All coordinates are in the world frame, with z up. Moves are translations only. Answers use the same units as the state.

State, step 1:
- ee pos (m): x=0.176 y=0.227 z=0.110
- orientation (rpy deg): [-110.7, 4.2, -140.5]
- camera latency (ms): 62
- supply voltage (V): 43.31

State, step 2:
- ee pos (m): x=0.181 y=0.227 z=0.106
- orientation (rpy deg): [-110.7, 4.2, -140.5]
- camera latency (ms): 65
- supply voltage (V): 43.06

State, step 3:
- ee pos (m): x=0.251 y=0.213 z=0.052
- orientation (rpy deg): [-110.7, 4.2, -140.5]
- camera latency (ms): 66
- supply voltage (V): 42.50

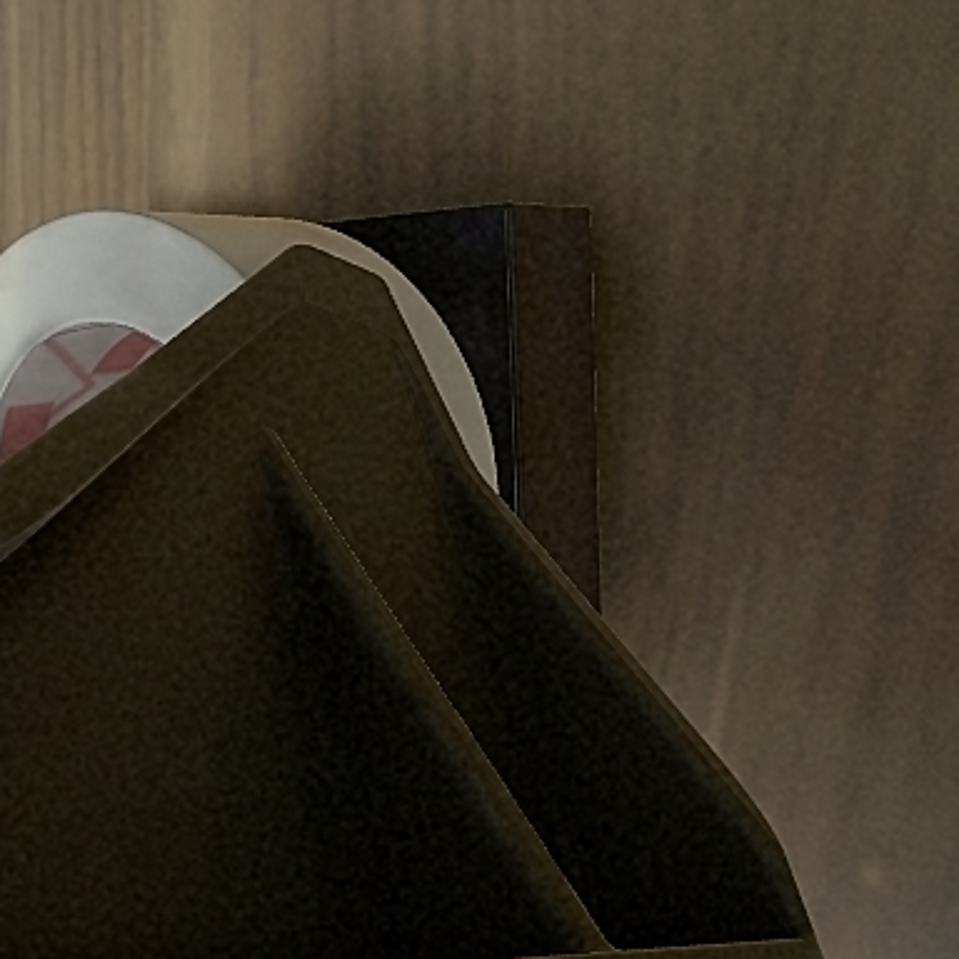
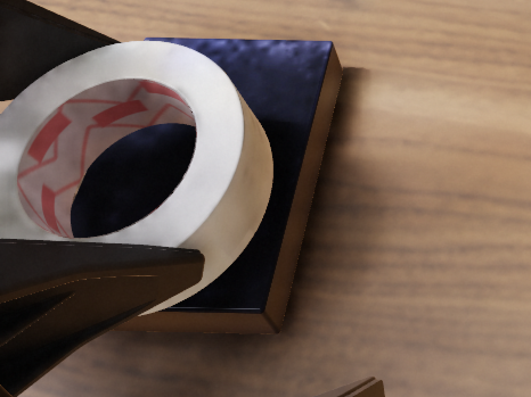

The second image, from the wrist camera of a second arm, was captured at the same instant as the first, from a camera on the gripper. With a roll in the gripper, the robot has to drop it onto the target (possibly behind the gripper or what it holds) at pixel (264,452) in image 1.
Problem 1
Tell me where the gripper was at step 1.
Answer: x=0.176 y=0.227 z=0.110
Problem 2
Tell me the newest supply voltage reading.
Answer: 42.50 V
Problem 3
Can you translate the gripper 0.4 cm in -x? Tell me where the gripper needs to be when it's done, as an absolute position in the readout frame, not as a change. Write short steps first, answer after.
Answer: Now at x=0.251 y=0.213 z=0.052
Move by x=-0.004 y=0.000 z=0.000
x: 0.251 - 0.004 = 0.247
y: 0.213 + 0.000 = 0.213
z: 0.052 + 0.000 = 0.052
=> x=0.247 y=0.213 z=0.052
